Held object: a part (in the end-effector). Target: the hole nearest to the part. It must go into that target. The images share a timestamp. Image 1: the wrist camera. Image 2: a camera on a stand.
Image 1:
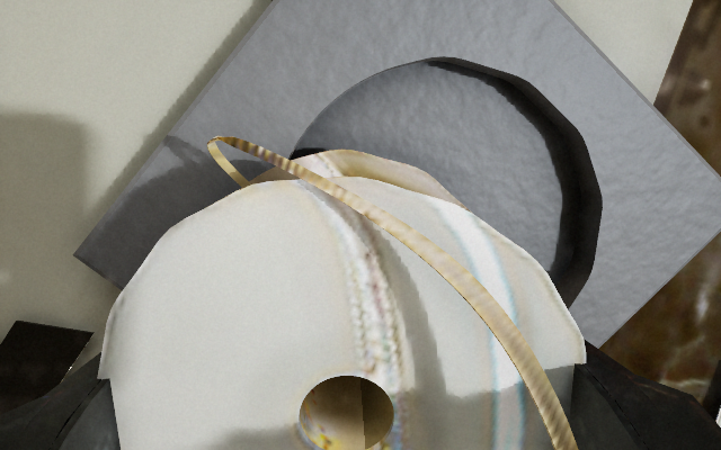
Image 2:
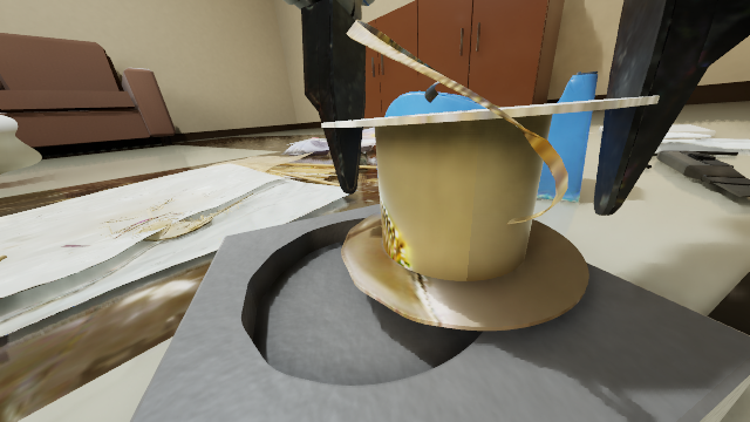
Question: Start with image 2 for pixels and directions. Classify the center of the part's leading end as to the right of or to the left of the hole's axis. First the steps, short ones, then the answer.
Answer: Leading end at (446, 240), hole at (368, 262)
Gap along the axis ≈ 3.4 mm
Pushed straight in, it lands at (446, 248)
Its miss has a component of 78.7 px right
Scale that way ≈ 2.83 px/mm
Offset = 78.7 / 2.83 = 27.8 mm
Answer: right

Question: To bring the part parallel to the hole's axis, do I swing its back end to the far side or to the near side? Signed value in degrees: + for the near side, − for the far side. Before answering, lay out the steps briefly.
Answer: If it were straight, the part would be seen about 61° from end-on
It's seen about 61° from end-on
Its back end leans 61 - 61 = 0°
Answer: 0

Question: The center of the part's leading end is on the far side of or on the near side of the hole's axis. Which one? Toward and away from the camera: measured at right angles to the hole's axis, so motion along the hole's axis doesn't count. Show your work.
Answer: Image 2: leading end at (446, 240), hole at (368, 262)
Image 1: leading end at (346, 308), hole at (439, 231)
Let g be the gap along the axis, d the offset away from image 2's camera, and s the offset to the right in image 2
s ≈ 27.8 mm
In image 2 it looks 4.3 mm out along the axis: 0.83 g + 0.55 d - 0.11 s = 4.3
In image 1 it looks 0.7 mm out along the axis: 0.32 g + 0.9 d - 0.29 s = 0.7
Solving: g = 3.2 mm, d = 8.6 mm
Answer: far side

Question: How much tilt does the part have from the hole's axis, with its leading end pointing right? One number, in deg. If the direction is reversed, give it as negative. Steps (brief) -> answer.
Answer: Leading end at (446, 240)
50 mm back along its center line: (453, 84)
If it were straight, that would be at (452, 84)
The difference has a component of 0.8 px right
At about 3.72 px/mm, that's 0.8 / 3.72 = 0.2 mm
Its back end leans asin(0.2 / 50) = 0° that way
Answer: 0
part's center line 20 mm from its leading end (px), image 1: (347, 347)
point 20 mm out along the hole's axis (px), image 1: (459, 255)
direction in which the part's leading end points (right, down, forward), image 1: [-0.04, -0.23, 0.97]
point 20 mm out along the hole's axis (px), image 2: (362, 209)
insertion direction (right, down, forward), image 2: [0.08, 0.92, 0.37]
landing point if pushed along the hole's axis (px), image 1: (346, 303)
